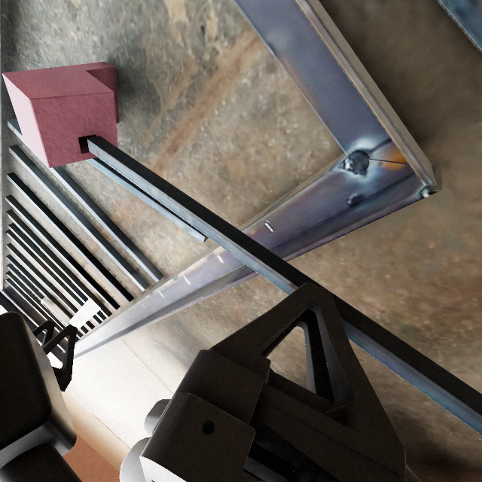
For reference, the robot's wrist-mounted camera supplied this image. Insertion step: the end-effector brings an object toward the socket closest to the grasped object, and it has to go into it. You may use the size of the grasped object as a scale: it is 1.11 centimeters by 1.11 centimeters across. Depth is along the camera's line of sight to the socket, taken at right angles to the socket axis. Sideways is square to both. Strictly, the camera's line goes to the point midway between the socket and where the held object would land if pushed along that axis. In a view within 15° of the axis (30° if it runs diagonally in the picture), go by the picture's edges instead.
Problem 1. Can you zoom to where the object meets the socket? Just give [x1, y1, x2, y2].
[40, 90, 140, 190]
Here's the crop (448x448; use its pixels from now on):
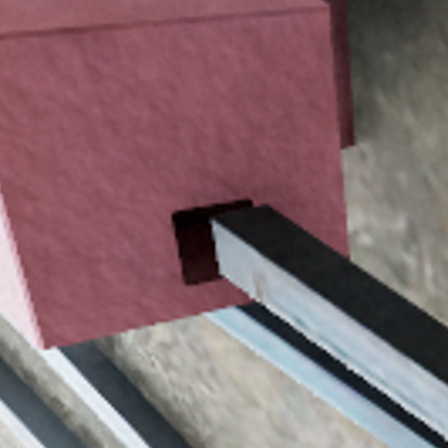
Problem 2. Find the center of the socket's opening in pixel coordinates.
(218, 242)
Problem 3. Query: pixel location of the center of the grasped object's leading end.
(243, 238)
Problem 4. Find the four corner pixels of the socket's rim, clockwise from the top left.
(170, 212), (252, 197), (262, 270), (184, 287)
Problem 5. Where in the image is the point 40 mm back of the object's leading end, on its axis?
(383, 336)
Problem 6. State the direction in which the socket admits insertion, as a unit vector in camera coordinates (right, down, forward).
[-0.71, -0.60, 0.36]
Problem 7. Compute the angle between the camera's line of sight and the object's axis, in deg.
37 degrees
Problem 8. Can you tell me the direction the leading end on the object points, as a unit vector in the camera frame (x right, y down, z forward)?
[-0.77, -0.53, 0.35]
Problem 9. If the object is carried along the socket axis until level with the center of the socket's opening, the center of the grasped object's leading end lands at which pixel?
(222, 219)
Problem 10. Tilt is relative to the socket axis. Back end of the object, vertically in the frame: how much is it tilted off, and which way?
5°, up
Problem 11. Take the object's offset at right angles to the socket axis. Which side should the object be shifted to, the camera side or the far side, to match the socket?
The far side, 2.6 mm.
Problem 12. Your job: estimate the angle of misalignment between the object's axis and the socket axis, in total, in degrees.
5 degrees
